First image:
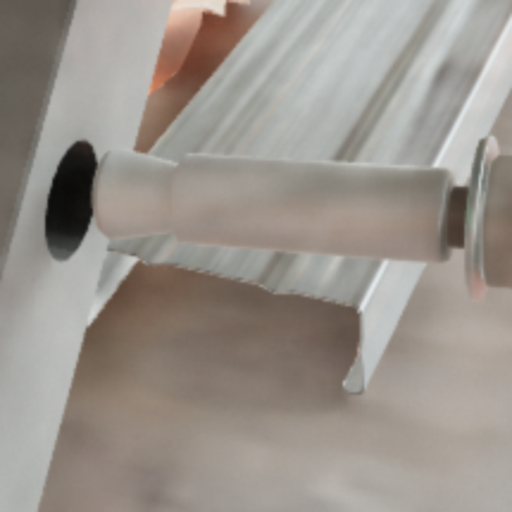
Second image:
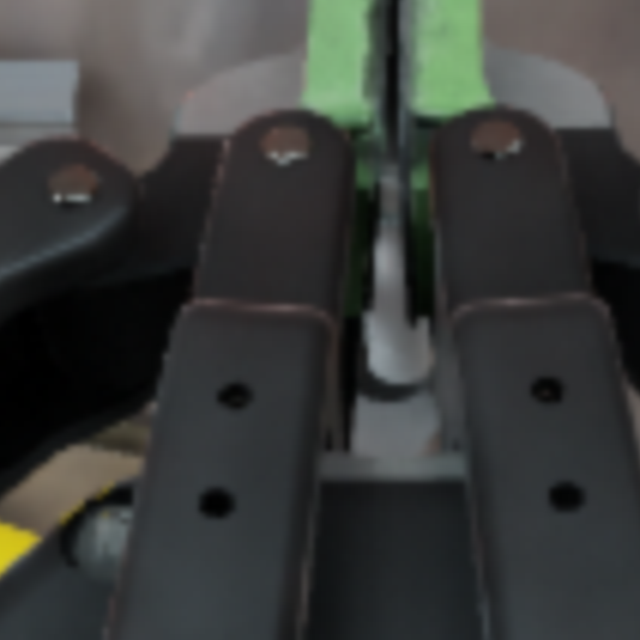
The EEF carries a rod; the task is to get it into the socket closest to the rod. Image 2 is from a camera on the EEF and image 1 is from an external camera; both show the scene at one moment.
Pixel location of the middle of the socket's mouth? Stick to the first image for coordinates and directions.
(72, 201)
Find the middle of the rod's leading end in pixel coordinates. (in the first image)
(98, 192)
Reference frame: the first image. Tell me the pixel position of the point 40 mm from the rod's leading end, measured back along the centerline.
(472, 218)
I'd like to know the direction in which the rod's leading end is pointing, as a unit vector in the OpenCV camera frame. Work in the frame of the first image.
[-0.94, -0.08, 0.32]
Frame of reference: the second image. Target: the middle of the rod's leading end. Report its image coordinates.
(400, 365)
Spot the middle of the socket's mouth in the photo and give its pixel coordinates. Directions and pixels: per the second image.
(387, 370)
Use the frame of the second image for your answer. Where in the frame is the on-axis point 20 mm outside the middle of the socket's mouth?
(393, 279)
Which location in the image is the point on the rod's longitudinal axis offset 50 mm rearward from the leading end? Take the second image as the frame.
(397, 133)
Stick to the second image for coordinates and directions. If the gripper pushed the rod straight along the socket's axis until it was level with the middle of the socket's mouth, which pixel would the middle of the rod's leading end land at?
(399, 382)
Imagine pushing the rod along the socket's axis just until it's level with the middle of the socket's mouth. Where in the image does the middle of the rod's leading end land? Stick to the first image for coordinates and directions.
(65, 185)
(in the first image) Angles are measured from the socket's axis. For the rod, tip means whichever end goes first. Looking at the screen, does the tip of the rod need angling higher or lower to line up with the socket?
Higher
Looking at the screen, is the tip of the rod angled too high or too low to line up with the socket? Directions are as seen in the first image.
Too low
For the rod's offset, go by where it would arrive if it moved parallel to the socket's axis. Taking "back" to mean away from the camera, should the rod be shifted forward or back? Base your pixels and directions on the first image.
back
